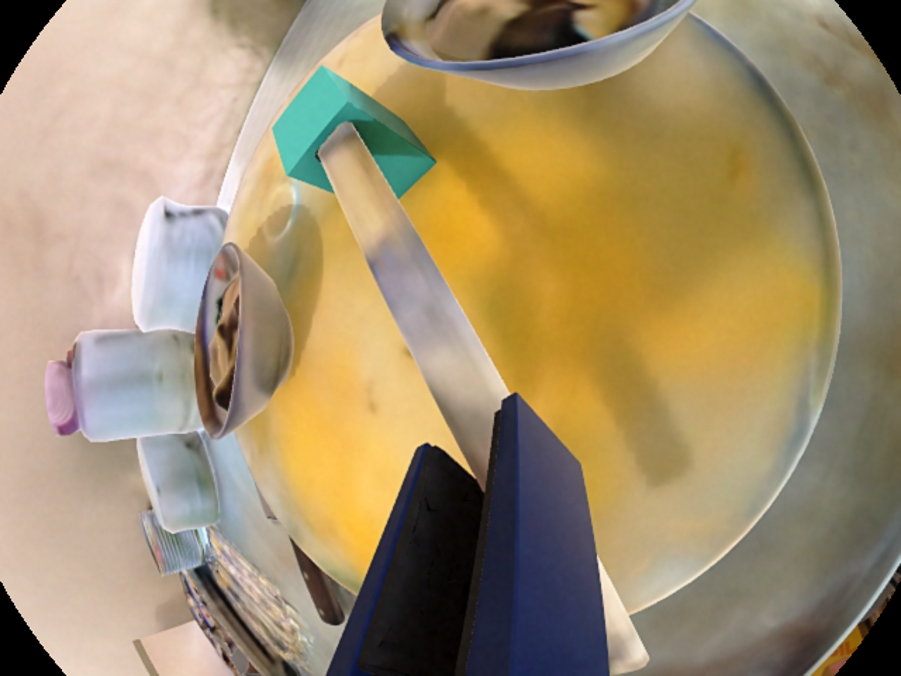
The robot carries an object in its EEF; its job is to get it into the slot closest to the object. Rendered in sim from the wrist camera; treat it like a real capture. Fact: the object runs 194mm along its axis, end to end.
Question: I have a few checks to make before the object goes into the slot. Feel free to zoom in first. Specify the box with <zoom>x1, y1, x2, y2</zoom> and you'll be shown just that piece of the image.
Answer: <zoom>270, 100, 440, 270</zoom>
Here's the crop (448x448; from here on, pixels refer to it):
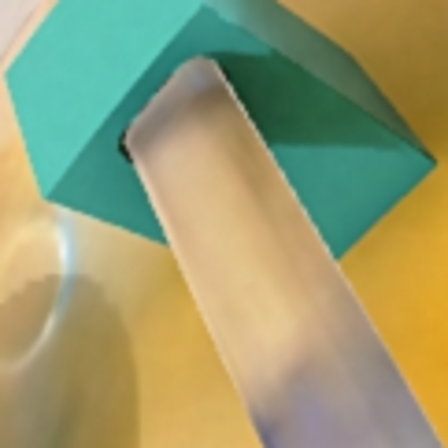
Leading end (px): x=171, y=105
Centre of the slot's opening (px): x=172, y=112
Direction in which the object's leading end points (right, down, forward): [-0.46, -0.84, 0.28]
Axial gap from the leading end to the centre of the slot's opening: 1.9 mm
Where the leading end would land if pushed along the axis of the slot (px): x=168, y=98
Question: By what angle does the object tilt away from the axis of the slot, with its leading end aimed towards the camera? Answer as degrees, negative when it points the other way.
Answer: 0
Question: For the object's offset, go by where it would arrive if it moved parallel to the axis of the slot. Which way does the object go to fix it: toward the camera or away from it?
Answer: Away from the camera, 2.6 mm.
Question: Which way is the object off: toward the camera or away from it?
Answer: Toward the camera, 2.6 mm.
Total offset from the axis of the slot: 2.6 mm
